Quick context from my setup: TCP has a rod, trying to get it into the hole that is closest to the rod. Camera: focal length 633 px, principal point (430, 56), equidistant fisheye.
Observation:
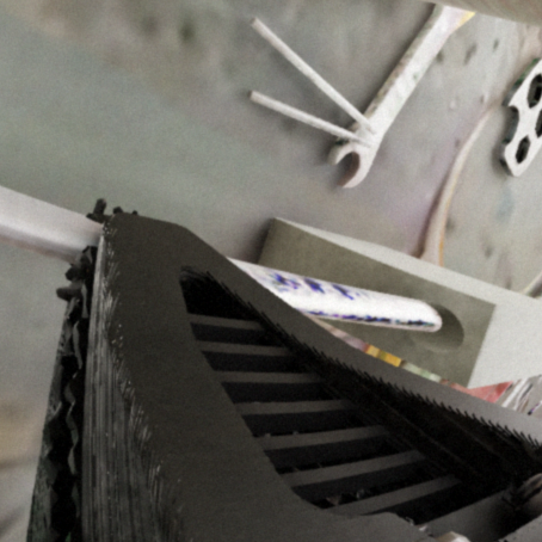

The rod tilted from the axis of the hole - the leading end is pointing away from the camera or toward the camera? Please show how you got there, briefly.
Leading end at (421, 315)
50 mm back along its center line: (257, 285)
If it were straight, that would be at (274, 300)
The difference has a component of 19.9 px away from the camera
At about 4.29 px/mm, that's 19.9 / 4.29 = 4.6 mm
Its rear end leans asin(4.6 / 50) = 5° that way, so its leading end points toward the camera
So: Toward

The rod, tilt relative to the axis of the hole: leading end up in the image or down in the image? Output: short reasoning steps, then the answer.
Leading end at (421, 315)
50 mm back along its center line: (257, 285)
If it were straight, that would be at (274, 300)
The difference has a component of 13.7 px up in the image
At about 5.77 px/mm, that's 13.7 / 5.77 = 2.4 mm
Its rear end leans asin(2.4 / 50) = 3° that way, so its leading end points down in the image
So: Down

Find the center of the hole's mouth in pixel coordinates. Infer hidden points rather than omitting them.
(431, 326)

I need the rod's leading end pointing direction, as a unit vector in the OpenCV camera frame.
[0.55, 0.41, 0.73]

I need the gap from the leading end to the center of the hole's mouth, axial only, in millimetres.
4.7 mm

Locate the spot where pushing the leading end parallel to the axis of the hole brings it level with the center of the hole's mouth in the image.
(431, 316)
